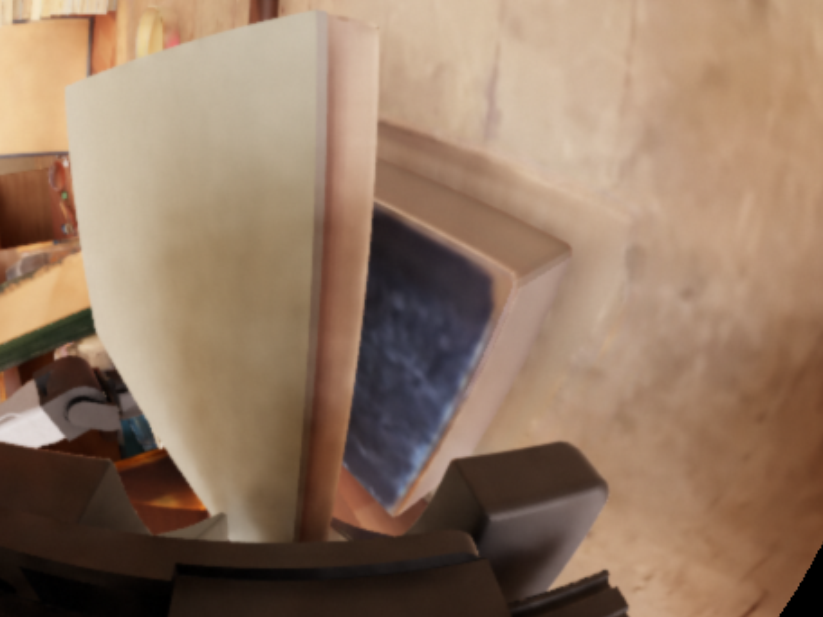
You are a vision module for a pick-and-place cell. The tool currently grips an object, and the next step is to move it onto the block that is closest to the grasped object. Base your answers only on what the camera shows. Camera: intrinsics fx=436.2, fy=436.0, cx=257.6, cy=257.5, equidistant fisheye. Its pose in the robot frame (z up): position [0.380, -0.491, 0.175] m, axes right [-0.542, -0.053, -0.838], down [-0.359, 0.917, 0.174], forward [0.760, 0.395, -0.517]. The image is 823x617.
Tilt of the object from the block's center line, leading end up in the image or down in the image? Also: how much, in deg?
Up, 2°
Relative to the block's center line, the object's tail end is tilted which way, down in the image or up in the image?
Down
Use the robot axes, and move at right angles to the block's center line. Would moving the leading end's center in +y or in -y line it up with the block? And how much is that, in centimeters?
-y, 0.1 cm
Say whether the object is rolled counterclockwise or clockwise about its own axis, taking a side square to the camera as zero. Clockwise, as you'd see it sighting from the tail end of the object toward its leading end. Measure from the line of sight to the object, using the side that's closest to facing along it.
Clockwise
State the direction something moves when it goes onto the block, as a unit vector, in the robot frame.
[0.00, 0.00, -1.00]
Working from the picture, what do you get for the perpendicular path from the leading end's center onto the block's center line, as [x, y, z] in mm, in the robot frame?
[-0.5, -0.9, 0.0]
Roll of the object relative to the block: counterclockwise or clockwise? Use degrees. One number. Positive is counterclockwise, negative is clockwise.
+8
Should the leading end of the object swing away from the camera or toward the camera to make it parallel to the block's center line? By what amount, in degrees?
Away, 1°
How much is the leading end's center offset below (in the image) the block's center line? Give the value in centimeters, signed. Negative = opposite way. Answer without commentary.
+0.1
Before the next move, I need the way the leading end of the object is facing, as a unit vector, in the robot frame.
[0.01, -0.04, -1.00]
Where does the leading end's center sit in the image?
x=158, y=271
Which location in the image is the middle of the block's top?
x=237, y=254
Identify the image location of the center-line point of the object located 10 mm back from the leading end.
x=135, y=277
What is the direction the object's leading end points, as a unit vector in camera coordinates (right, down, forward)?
[0.84, -0.21, 0.51]
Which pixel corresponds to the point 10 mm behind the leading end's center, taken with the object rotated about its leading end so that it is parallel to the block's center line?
x=135, y=276
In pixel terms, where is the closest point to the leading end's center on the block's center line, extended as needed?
x=158, y=270
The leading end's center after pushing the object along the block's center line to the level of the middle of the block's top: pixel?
x=237, y=256
